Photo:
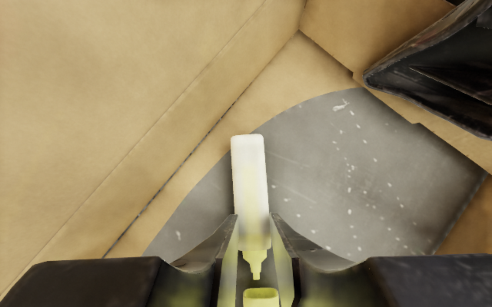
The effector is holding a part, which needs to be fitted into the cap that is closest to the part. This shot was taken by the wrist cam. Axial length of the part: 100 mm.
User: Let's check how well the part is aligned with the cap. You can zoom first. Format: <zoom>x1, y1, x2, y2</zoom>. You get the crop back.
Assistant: <zoom>220, 207, 320, 307</zoom>
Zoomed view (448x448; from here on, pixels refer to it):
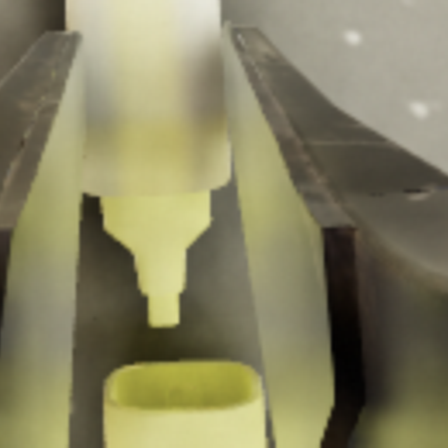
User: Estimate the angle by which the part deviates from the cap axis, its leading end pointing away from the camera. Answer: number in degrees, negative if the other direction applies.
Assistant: +9
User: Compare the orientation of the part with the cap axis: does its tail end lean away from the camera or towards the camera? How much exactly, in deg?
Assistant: Towards, 9°
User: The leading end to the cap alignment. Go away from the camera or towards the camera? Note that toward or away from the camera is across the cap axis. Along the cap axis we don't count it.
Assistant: Towards
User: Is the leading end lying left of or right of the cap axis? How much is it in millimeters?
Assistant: Left, 2.1 mm
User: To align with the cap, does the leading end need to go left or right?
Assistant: Right
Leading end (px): [164, 323]
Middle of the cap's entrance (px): [182, 385]
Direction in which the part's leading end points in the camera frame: [0.07, 1.00, -0.01]
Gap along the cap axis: 7.9 mm
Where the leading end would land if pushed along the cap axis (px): [167, 379]
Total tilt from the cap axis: 9°
